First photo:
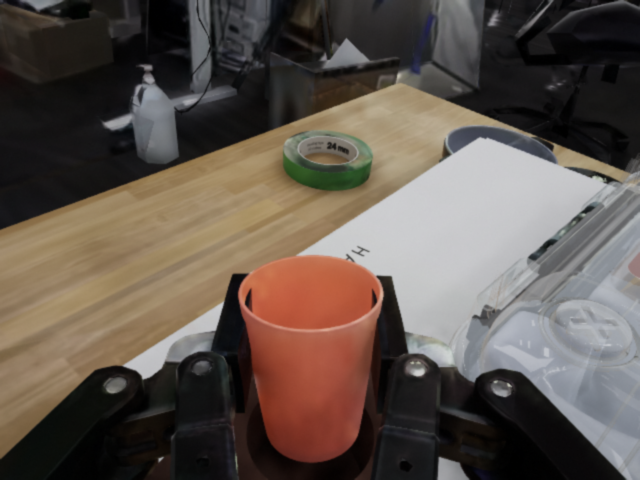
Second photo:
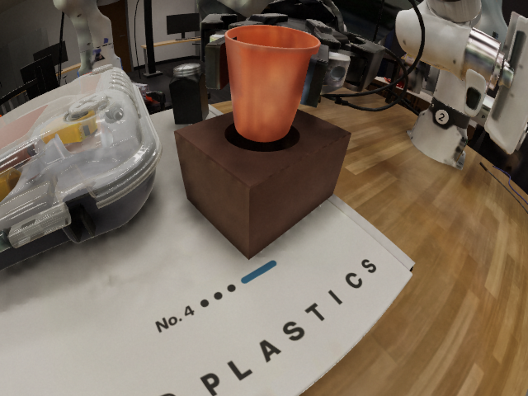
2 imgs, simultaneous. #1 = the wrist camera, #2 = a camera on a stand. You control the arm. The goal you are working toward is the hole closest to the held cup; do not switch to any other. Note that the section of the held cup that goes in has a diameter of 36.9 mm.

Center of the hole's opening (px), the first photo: [310, 431]
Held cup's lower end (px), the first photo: [313, 427]
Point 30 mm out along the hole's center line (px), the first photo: [318, 372]
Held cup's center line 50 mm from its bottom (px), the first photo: [311, 294]
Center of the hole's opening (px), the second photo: [262, 132]
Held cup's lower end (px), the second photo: [262, 126]
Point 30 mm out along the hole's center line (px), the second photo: [265, 80]
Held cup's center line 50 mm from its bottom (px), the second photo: [272, 38]
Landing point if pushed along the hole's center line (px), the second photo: [261, 131]
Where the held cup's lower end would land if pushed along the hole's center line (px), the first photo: [312, 433]
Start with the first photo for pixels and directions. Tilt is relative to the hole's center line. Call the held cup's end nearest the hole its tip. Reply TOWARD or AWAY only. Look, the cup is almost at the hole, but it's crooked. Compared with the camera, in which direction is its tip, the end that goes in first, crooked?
TOWARD
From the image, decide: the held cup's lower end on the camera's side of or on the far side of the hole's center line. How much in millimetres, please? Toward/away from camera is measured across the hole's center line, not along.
Camera's side, 0.7 mm
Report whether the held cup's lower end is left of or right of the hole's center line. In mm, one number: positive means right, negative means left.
+0.6
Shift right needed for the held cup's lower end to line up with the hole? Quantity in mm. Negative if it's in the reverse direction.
-0.6
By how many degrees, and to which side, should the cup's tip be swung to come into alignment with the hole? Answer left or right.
6 degrees, left
